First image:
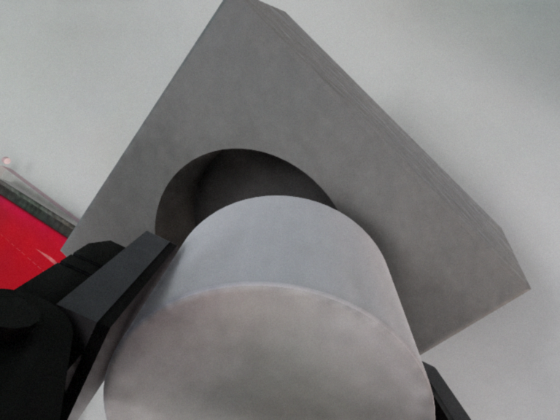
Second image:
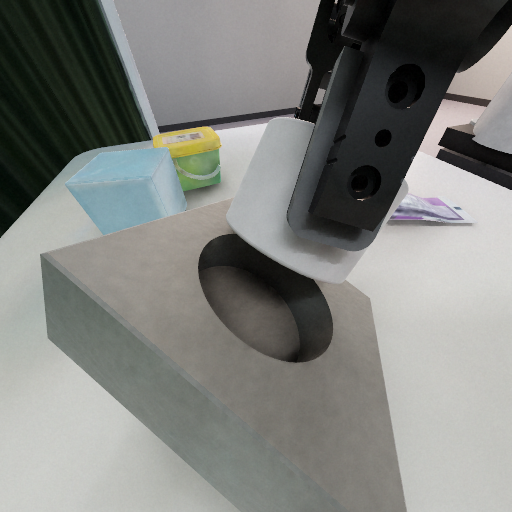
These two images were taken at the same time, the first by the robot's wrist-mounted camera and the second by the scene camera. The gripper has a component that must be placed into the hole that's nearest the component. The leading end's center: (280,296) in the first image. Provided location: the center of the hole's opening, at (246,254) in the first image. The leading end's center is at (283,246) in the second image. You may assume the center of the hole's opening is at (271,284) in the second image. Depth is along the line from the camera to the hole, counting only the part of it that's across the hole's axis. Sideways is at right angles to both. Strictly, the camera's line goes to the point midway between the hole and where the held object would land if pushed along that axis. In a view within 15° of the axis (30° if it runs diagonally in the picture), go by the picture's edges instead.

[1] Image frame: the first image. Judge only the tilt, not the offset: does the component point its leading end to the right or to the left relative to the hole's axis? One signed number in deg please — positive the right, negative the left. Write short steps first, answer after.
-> Leading end at (280,296)
30 mm back along its center line: (269,393)
If it were straight, that would be at (226,379)
The difference has a component of 41.6 px to the right
At about 5.64 px/mm, that's 41.6 / 5.64 = 7.4 mm
Its back end leans asin(7.4 / 30) = 14° that way, so its leading end points to the left
Answer: -14
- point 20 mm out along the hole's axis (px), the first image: (211,290)
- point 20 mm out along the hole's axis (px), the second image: (302,247)
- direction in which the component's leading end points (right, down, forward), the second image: [-0.45, 0.84, 0.30]
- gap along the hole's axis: 9.9 mm
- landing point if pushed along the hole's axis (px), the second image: (271,262)
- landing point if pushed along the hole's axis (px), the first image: (291,277)

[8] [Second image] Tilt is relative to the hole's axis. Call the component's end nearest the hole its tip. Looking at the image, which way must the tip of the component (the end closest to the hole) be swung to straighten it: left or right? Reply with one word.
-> left

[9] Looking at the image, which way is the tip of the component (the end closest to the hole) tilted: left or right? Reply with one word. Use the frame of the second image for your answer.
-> right

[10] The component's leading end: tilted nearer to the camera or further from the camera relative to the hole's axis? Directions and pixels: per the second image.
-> nearer

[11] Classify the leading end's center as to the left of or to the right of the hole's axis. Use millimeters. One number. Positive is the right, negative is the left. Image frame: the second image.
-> -5.9

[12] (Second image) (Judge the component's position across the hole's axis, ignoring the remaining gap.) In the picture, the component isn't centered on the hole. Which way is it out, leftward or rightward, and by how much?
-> Leftward, 5.9 mm
